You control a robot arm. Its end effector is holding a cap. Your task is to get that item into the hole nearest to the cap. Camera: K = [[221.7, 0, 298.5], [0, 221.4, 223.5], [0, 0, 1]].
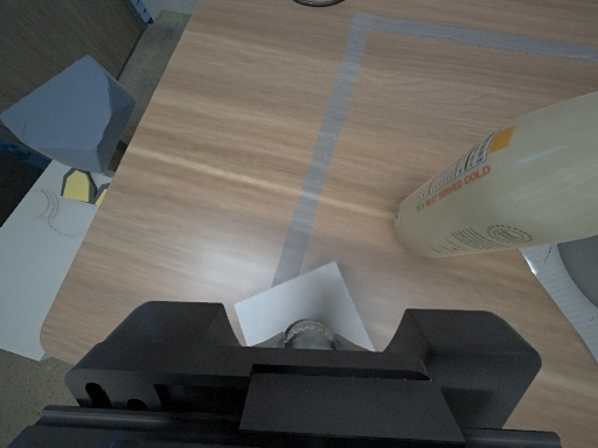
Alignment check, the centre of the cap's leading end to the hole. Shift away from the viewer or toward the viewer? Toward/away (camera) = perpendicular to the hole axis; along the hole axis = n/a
Away
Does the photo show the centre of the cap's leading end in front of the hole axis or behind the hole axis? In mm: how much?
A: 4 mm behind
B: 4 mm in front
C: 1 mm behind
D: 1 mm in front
B
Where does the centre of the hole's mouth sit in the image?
(306, 345)
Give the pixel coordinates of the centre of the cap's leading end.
(309, 346)
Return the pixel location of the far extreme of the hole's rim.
(306, 374)
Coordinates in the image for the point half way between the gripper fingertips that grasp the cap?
(307, 338)
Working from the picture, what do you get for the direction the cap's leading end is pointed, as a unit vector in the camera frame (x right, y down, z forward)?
[0.04, 0.24, 0.97]
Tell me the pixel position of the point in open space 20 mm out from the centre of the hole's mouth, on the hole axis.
(306, 355)
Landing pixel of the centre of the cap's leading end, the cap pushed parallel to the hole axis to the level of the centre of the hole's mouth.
(309, 340)
